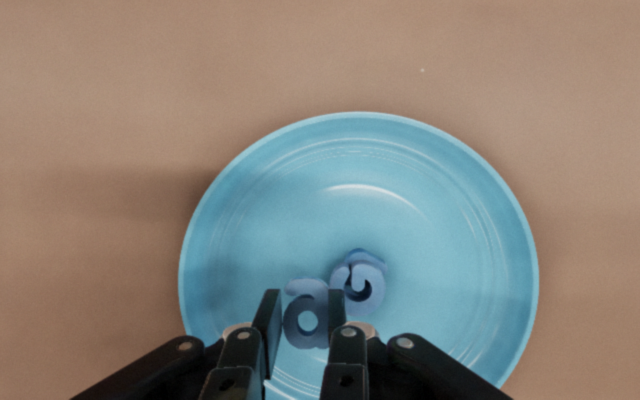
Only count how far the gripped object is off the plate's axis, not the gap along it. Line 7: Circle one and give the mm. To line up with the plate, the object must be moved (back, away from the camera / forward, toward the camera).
Back, away from the camera, 1 mm
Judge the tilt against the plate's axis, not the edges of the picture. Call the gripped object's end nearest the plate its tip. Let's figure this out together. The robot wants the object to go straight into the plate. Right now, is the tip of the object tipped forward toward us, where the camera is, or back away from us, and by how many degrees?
Back away from us, 14 degrees.
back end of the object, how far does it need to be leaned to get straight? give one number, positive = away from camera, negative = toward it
+14°
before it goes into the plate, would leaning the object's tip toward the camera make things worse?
no
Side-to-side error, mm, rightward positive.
-25 mm
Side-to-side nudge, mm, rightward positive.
25 mm
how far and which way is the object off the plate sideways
25 mm left
